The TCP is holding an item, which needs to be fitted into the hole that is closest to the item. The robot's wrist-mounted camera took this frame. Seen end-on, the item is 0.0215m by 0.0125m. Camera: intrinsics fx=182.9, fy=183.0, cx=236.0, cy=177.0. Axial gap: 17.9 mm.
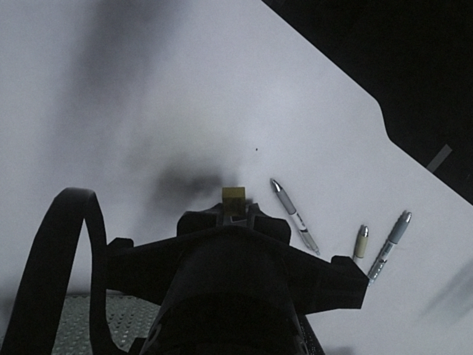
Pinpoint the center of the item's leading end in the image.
x=235, y=211
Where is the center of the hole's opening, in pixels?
x=241, y=214
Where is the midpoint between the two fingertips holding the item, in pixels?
x=234, y=213
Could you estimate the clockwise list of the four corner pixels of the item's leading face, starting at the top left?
x=224, y=206, x=244, y=205, x=245, y=216, x=224, y=217
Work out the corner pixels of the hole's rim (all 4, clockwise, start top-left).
x=230, y=211, x=250, y=208, x=253, y=218, x=232, y=221
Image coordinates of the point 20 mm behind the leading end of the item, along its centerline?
x=234, y=199
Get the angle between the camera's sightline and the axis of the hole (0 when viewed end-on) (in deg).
41 degrees
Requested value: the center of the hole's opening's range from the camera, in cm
21.4 cm
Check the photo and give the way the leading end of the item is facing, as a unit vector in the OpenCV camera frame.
[0.03, 0.68, 0.73]
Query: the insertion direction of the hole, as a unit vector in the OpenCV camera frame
[0.04, 0.79, 0.61]
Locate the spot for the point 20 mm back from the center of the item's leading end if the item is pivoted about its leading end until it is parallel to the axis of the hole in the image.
x=234, y=197
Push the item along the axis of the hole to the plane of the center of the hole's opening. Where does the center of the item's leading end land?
x=235, y=222
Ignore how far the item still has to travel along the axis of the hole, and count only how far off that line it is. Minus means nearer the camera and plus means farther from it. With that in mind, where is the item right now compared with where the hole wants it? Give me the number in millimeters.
-10.2 mm
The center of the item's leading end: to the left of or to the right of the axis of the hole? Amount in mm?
left, 7.3 mm
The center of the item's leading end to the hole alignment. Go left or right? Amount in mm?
right, 7.3 mm
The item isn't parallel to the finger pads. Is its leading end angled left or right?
right
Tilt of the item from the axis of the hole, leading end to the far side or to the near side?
far side
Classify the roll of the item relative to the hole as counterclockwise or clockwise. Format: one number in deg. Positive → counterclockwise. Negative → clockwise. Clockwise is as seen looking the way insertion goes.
-9
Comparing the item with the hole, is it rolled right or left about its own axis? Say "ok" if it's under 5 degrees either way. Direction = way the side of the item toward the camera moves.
left
